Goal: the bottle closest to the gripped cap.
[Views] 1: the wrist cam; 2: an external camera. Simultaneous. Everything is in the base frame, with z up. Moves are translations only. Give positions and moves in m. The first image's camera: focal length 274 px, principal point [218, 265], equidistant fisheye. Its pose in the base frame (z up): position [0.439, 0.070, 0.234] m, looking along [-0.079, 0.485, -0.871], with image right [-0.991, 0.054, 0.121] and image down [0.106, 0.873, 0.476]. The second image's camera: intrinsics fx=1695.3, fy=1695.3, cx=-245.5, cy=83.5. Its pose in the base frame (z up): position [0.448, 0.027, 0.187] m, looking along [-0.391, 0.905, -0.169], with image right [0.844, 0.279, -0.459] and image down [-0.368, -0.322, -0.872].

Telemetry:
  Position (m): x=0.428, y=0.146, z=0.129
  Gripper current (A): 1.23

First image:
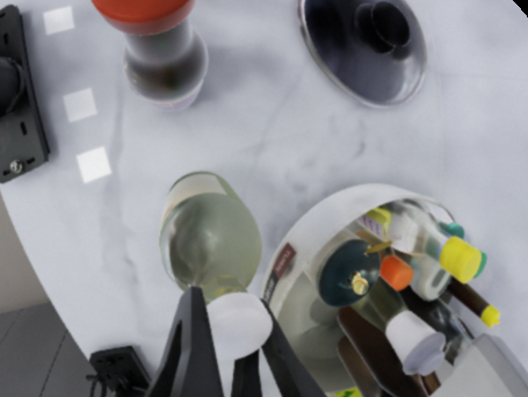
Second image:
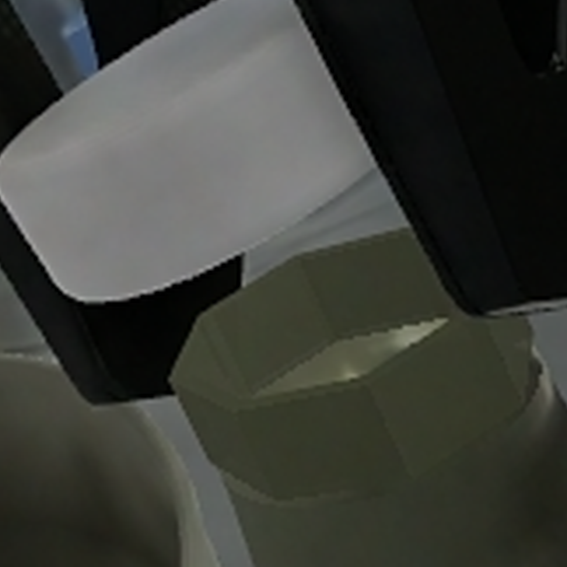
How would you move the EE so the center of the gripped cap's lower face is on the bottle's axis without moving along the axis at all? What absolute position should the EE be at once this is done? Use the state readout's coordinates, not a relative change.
x=0.429, y=0.148, z=0.129
